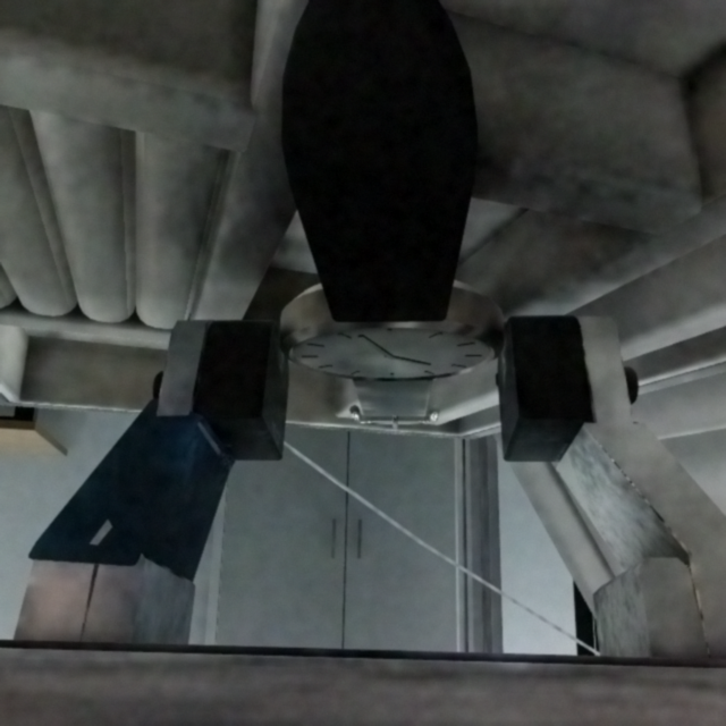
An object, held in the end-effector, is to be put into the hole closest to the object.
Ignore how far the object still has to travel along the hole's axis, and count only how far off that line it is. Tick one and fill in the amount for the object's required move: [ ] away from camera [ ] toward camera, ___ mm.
Away from camera, 3.6 mm
